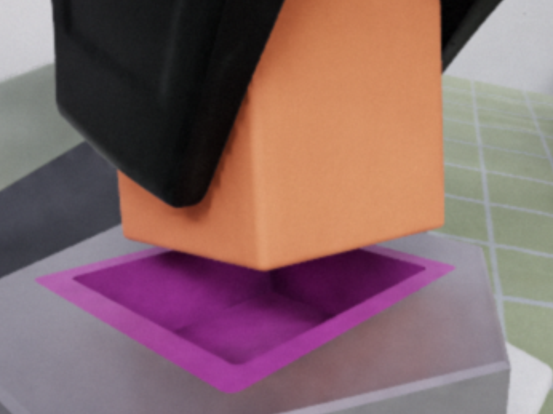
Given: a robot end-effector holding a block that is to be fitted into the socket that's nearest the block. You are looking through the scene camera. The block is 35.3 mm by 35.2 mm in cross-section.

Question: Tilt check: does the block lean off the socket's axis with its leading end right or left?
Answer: right
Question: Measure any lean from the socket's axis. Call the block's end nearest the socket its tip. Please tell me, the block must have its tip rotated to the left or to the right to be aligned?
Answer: To the left.
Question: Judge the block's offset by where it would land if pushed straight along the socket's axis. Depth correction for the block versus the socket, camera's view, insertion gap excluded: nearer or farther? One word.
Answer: nearer
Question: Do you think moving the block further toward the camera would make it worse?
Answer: No
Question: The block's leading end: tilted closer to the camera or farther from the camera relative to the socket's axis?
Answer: closer
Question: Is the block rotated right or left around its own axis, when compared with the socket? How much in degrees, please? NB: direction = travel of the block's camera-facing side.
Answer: left, 4°
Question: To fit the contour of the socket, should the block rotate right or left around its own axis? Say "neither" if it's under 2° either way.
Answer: right
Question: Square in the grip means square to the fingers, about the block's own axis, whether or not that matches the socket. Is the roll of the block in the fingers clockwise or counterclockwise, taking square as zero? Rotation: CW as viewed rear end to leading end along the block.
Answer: clockwise
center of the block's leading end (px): [288, 234]
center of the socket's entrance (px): [259, 272]
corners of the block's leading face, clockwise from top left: [120, 240], [302, 212], [447, 227], [262, 275]
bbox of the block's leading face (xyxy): [120, 212, 447, 275]
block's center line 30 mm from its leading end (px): [279, 34]
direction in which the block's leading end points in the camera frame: [0.02, 0.99, 0.11]
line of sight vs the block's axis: 80°
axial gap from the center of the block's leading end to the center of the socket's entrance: 5.5 mm
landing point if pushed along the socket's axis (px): [288, 267]
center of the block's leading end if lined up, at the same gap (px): [258, 238]
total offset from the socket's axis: 4.7 mm
